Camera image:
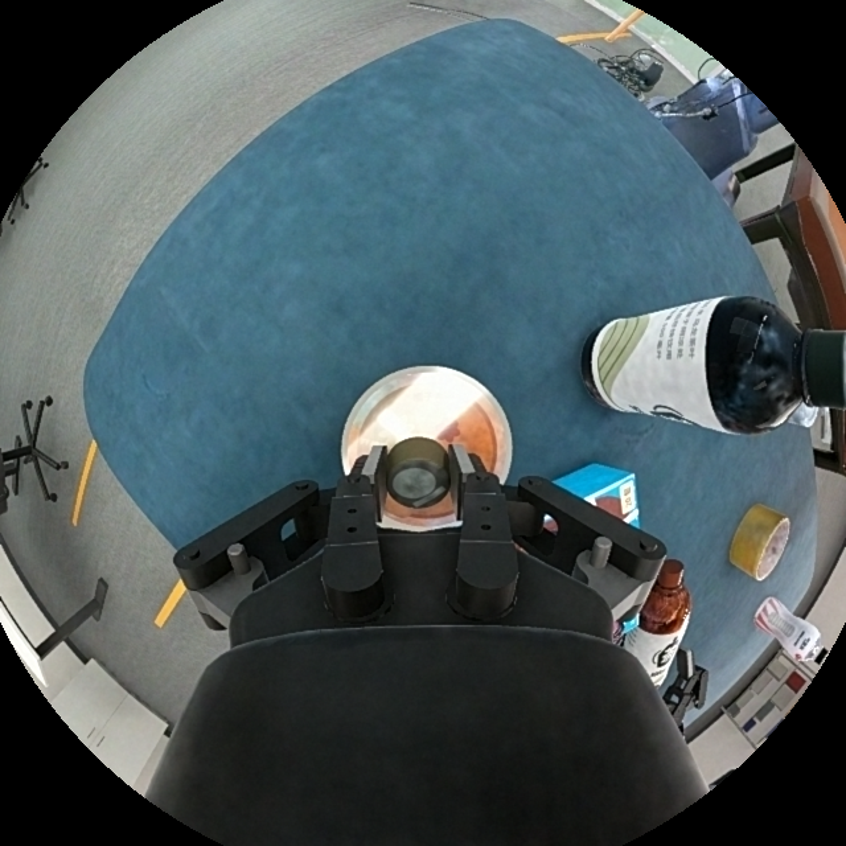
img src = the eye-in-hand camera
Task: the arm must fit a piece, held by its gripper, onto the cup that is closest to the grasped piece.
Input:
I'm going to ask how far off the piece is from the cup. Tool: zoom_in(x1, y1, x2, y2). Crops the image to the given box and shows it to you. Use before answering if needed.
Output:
zoom_in(290, 310, 610, 630)
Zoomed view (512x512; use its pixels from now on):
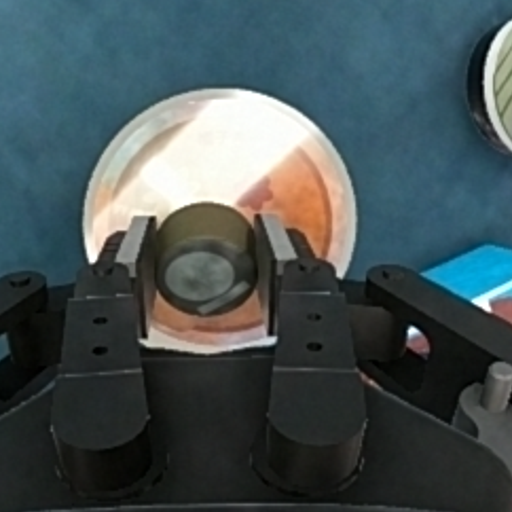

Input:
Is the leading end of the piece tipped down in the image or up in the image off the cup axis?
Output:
Up

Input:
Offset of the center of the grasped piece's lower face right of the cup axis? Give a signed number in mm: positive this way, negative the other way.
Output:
-4.6

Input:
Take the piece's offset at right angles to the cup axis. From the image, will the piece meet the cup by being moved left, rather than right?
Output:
No
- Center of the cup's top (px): [219, 234]
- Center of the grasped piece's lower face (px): [205, 244]
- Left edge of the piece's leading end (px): [155, 244]
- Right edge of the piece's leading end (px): [255, 243]
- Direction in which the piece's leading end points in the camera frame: [-0.03, -0.48, 0.88]
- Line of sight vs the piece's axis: 36 deg
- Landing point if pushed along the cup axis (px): [205, 234]
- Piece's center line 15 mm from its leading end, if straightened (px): [206, 258]
